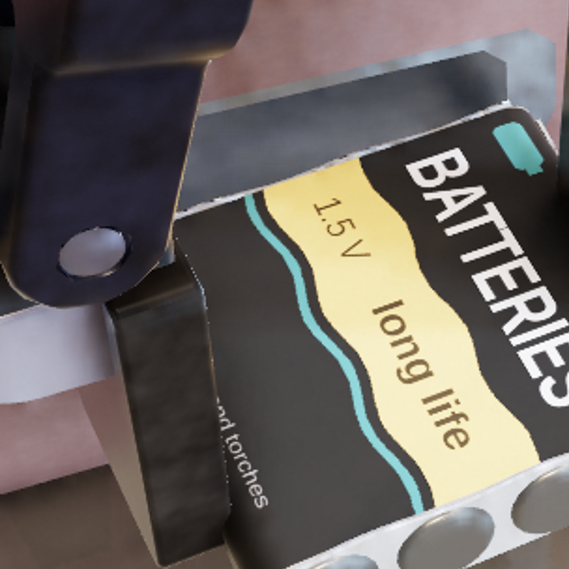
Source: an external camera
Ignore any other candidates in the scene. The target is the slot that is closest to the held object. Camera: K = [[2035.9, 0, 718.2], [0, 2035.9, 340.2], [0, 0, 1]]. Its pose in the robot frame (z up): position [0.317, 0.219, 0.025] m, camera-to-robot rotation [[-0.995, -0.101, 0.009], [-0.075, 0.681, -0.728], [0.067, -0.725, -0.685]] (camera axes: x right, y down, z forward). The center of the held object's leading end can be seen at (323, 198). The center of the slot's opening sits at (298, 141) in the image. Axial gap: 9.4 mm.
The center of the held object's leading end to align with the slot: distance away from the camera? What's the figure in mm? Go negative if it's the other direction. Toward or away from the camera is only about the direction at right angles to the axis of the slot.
0
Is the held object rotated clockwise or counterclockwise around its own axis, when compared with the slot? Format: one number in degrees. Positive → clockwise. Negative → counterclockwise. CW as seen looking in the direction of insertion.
-4
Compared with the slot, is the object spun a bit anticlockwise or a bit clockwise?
anticlockwise
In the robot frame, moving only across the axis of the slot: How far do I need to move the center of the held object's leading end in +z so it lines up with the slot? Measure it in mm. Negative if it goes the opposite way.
0
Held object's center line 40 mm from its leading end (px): (491, 498)
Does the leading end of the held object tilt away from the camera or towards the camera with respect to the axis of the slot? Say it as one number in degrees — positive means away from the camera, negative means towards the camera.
-7
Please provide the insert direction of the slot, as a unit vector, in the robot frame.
[0.51, -0.86, 0.00]
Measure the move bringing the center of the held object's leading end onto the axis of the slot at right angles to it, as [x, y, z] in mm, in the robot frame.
[-0.4, -0.2, 0.2]
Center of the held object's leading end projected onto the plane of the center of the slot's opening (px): (294, 143)
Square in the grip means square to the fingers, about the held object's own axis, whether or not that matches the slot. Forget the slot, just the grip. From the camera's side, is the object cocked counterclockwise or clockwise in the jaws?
counterclockwise
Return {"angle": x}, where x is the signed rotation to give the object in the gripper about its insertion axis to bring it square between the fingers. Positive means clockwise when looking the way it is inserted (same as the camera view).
{"angle": 2}
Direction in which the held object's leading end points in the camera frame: [-0.48, -0.70, 0.53]
